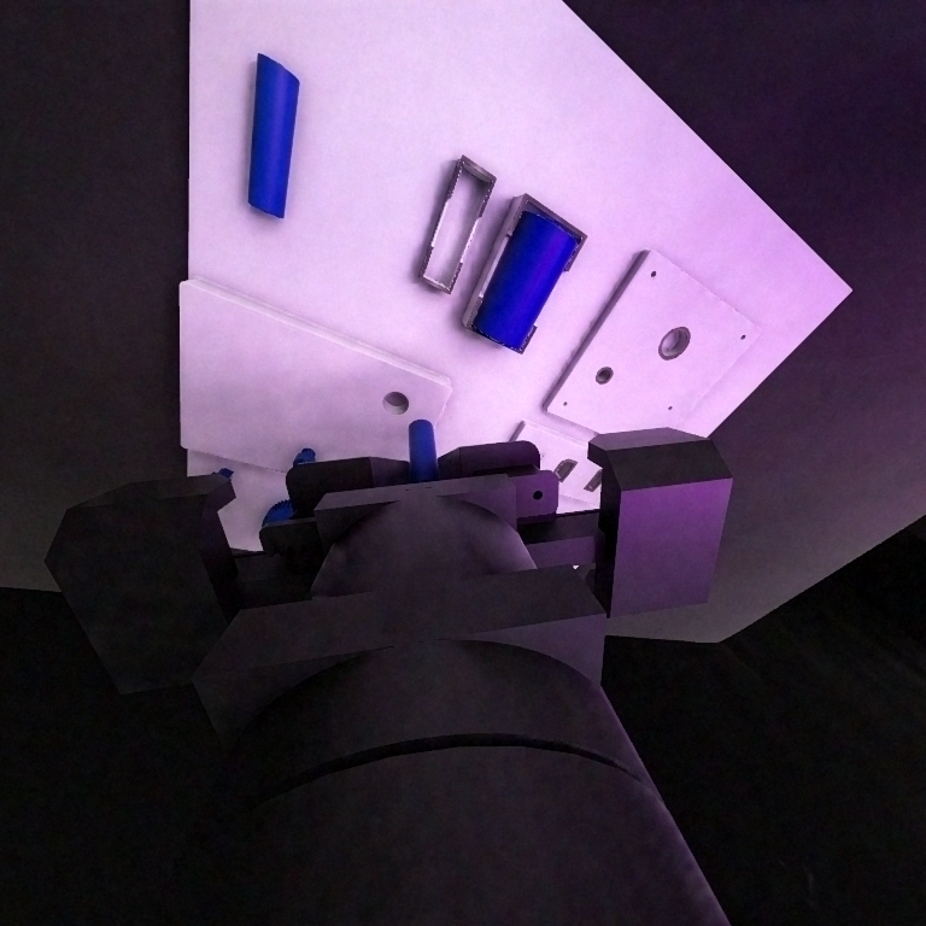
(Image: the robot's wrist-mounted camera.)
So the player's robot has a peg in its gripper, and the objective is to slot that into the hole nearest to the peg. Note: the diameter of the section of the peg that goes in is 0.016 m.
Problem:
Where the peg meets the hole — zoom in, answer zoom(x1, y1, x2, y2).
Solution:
zoom(340, 380, 480, 520)
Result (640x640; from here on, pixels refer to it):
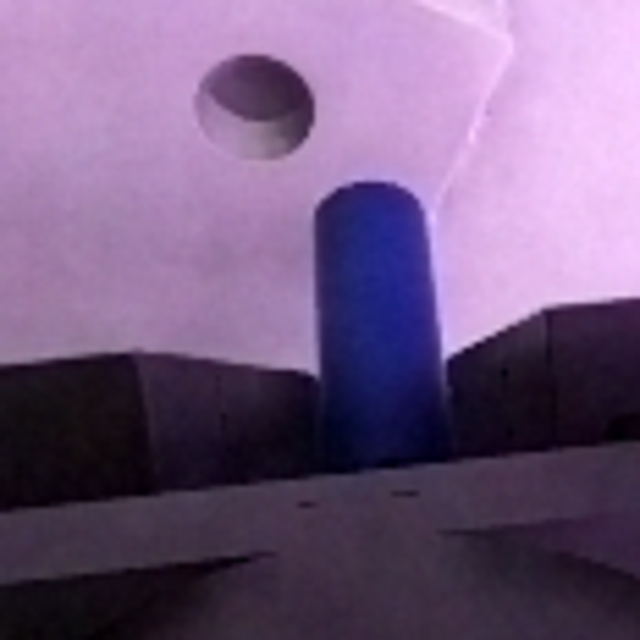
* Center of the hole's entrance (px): (255, 110)
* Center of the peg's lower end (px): (370, 222)
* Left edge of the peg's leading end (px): (311, 222)
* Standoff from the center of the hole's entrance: 18.8 mm
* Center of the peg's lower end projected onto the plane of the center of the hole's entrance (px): (367, 160)
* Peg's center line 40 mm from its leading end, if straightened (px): (378, 393)
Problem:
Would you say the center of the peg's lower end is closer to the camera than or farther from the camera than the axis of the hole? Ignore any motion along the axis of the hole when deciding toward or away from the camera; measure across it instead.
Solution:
Farther
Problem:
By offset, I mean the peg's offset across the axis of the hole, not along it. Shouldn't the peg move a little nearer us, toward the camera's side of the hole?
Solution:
Yes
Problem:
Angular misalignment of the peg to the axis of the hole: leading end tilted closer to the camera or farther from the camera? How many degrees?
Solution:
Closer, 11.8 deg
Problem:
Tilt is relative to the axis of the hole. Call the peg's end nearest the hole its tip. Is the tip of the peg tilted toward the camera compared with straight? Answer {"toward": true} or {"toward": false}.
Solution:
{"toward": true}
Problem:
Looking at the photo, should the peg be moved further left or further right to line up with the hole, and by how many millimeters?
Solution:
Further left, 16.3 mm
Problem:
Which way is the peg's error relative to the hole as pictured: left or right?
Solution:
Right
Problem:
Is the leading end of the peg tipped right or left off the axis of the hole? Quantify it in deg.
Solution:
Left, 2.0 deg
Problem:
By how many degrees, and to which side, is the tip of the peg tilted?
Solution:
2.0° to the left
